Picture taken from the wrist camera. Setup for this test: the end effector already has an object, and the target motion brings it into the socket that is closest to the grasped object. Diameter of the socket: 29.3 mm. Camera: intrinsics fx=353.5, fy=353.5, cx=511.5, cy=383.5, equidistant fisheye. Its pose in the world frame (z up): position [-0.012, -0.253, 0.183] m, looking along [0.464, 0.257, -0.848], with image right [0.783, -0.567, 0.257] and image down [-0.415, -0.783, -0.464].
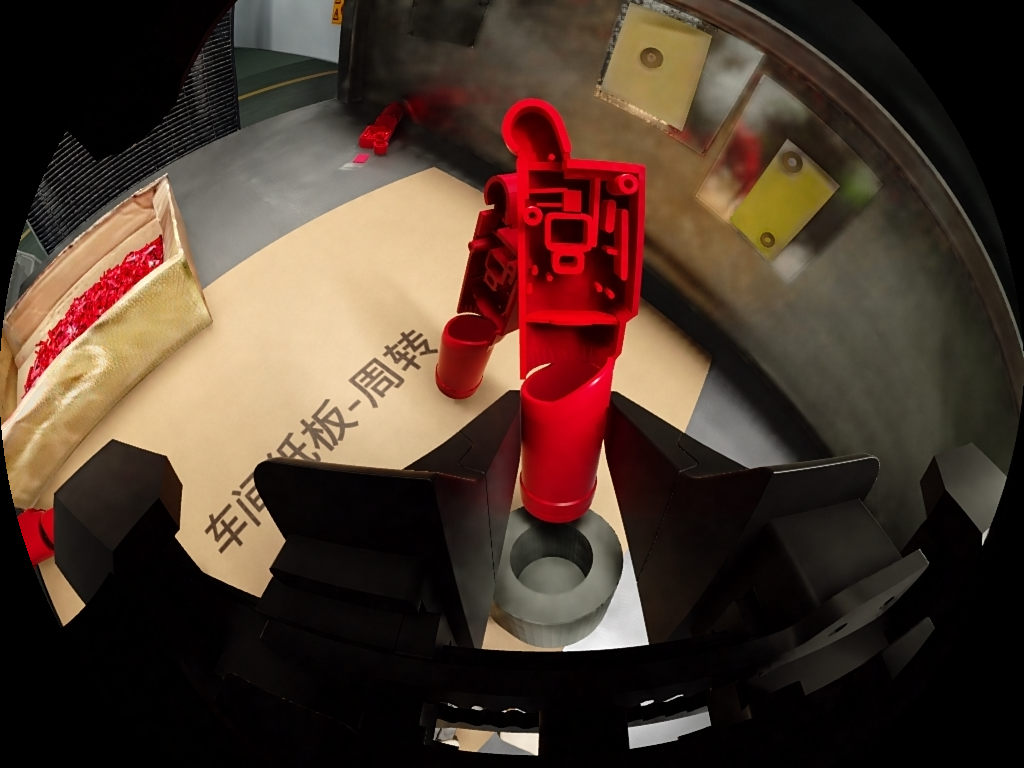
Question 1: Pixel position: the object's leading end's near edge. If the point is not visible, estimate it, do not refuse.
[557, 523]
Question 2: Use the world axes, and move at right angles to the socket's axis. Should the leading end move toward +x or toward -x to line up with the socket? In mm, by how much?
-x, 14.4 mm
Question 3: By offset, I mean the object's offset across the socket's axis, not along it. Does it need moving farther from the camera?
No.
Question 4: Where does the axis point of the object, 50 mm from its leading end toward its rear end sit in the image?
[566, 372]
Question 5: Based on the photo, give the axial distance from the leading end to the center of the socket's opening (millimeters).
10.9 mm
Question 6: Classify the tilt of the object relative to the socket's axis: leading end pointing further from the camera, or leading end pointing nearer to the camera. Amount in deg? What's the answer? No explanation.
Nearer, 6 degrees
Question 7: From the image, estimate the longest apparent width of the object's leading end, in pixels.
72 px
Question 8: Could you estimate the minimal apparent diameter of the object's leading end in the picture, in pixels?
52 px
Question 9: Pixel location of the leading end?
[556, 495]
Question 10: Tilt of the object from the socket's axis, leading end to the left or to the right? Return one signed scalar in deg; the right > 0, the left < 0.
-4
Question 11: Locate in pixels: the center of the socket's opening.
[551, 556]
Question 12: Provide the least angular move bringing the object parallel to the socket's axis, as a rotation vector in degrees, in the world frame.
[2, -6, 4]
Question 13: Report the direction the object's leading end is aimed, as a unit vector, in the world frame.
[-0.12, -0.57, -0.81]
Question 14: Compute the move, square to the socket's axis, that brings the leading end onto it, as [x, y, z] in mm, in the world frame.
[-14.4, -10.9, 7.0]
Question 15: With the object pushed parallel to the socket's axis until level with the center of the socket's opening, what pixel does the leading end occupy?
[556, 512]
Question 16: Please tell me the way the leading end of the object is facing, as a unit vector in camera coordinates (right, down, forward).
[0.02, 0.87, 0.49]
